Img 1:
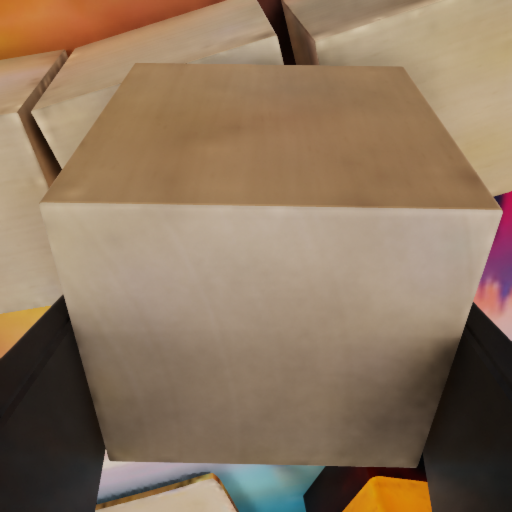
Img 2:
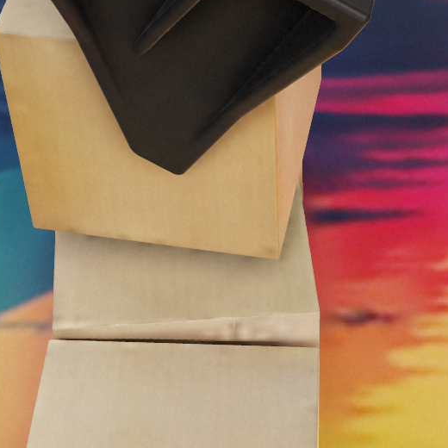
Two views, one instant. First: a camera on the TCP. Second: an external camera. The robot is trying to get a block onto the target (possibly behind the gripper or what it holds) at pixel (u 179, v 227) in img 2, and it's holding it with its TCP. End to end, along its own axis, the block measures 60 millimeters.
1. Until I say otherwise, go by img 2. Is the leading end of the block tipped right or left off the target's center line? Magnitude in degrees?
1° right
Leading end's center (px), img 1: (266, 180)
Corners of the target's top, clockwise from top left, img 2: (56, 154), (293, 137), (321, 312), (50, 330)
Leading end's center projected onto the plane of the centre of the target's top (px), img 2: (183, 175)
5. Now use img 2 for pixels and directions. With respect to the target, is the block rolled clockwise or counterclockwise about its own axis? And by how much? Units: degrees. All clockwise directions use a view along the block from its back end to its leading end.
16° clockwise
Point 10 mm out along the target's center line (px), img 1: (192, 200)
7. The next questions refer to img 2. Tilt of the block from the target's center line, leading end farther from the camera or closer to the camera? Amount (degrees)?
7° farther
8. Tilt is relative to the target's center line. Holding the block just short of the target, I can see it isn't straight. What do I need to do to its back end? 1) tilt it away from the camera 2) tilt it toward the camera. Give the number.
1
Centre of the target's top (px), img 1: (192, 181)
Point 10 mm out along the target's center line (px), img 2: (177, 194)
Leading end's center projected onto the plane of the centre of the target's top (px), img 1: (263, 167)
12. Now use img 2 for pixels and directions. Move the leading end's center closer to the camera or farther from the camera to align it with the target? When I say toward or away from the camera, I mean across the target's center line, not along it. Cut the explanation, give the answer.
Closer
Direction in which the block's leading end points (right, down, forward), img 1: [0.02, -0.59, 0.81]
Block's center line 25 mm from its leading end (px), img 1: (266, 237)
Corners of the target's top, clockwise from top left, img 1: (27, 110), (277, 33), (325, 238), (128, 293)
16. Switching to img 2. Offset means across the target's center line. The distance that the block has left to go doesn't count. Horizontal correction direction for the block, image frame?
left
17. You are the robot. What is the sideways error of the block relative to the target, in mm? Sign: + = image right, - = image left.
+2 mm
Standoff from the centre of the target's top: 7 mm
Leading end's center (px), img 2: (182, 151)
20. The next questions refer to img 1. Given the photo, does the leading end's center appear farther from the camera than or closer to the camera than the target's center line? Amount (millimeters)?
2 mm closer
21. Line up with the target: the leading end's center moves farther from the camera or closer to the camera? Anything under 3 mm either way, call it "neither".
neither
